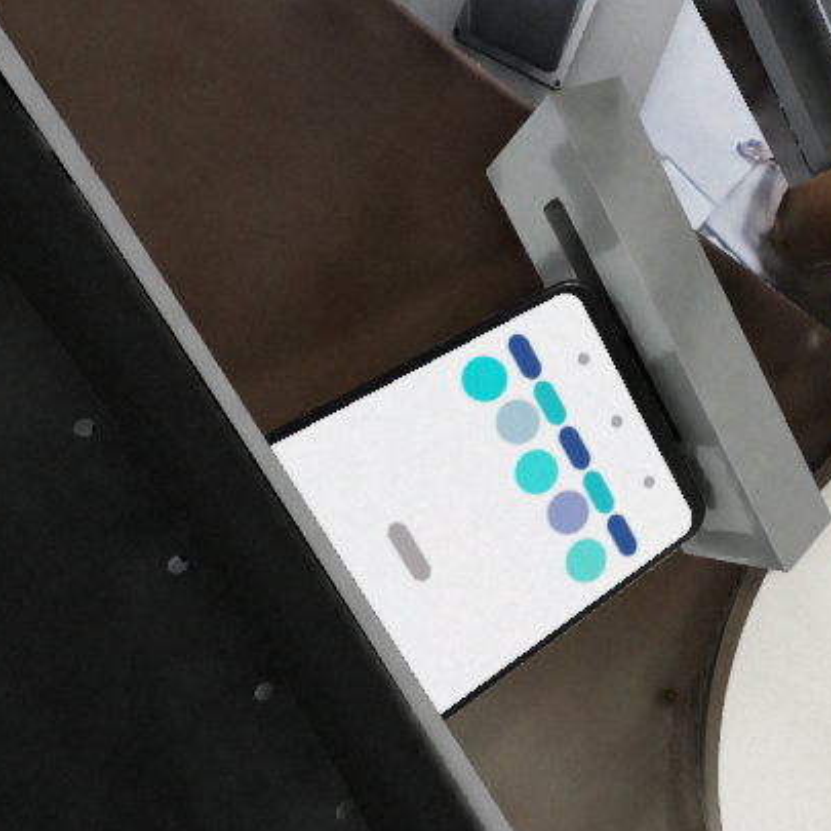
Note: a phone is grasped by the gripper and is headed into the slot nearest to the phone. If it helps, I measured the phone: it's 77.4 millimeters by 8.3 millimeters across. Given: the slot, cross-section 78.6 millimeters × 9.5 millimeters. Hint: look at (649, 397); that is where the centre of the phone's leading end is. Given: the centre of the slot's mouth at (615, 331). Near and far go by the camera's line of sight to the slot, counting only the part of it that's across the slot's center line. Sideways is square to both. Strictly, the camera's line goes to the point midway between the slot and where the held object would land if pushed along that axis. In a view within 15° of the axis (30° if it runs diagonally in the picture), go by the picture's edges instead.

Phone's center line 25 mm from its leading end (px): (571, 446)
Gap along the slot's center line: 4 mm
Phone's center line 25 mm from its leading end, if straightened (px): (581, 445)
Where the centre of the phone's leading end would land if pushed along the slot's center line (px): (657, 391)
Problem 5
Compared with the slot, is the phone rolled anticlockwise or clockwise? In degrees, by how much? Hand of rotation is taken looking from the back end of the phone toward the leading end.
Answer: 1 degree clockwise
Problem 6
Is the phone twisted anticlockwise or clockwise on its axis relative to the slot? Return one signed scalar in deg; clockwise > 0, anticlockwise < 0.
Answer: +1
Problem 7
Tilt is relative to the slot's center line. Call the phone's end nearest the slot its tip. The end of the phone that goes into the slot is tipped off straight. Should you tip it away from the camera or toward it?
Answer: away
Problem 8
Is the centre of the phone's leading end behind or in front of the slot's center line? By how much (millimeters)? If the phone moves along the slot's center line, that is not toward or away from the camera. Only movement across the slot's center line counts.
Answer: 1 mm in front
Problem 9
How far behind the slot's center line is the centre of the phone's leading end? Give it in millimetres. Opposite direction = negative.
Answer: -1
